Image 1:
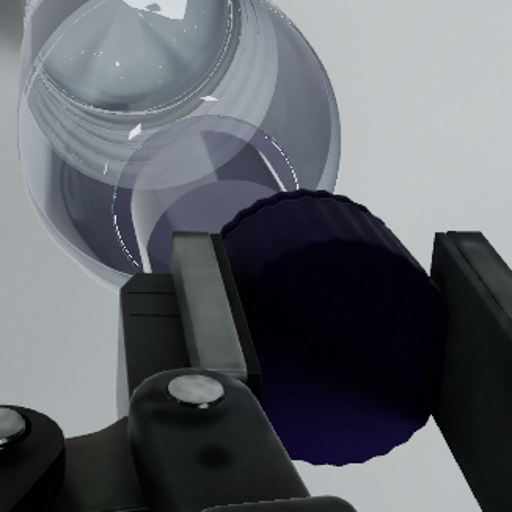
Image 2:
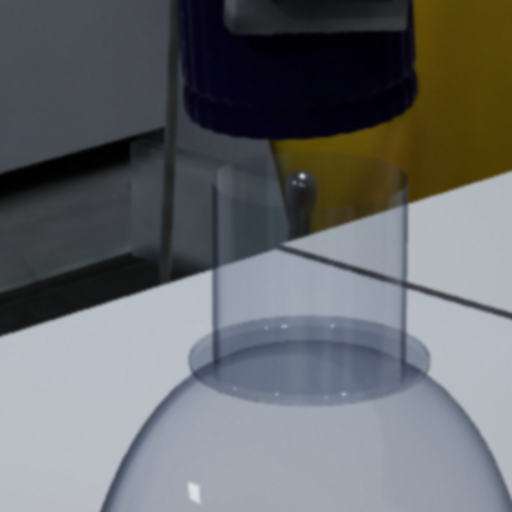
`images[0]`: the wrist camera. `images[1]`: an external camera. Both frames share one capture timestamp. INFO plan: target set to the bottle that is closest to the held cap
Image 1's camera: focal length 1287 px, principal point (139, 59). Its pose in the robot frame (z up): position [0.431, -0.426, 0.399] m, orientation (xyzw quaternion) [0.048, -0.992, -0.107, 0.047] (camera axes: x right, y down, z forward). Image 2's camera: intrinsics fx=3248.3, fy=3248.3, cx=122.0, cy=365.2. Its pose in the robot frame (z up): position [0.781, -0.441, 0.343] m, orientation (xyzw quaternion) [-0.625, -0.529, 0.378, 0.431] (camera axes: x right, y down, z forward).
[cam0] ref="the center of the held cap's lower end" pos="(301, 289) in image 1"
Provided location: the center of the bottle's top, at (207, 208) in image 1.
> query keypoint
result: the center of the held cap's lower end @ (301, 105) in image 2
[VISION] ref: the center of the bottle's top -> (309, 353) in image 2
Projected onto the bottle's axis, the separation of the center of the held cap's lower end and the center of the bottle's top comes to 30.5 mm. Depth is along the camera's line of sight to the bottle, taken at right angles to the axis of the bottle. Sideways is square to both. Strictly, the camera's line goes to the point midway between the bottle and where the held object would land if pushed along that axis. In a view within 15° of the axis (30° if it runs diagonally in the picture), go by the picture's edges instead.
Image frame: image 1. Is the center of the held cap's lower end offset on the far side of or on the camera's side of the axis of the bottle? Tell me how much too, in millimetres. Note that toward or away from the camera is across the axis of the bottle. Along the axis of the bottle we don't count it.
Far side, 5.4 mm
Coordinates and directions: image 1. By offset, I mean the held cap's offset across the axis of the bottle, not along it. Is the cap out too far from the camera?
Yes
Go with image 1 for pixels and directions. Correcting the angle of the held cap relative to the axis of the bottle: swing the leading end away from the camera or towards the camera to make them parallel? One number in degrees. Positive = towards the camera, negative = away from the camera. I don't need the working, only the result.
4.4
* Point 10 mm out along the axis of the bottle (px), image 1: (216, 229)
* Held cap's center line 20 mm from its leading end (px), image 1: (330, 341)
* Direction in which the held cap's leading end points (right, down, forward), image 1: [-0.06, -0.15, 0.99]
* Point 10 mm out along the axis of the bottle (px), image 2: (309, 280)
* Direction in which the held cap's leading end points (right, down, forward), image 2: [0.08, 0.92, 0.38]
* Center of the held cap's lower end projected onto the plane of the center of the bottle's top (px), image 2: (300, 330)
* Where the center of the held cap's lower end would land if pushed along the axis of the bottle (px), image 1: (263, 217)
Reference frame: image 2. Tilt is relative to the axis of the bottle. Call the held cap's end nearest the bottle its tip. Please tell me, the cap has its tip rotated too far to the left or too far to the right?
Too far to the right.
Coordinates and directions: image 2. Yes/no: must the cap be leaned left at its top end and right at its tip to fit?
no
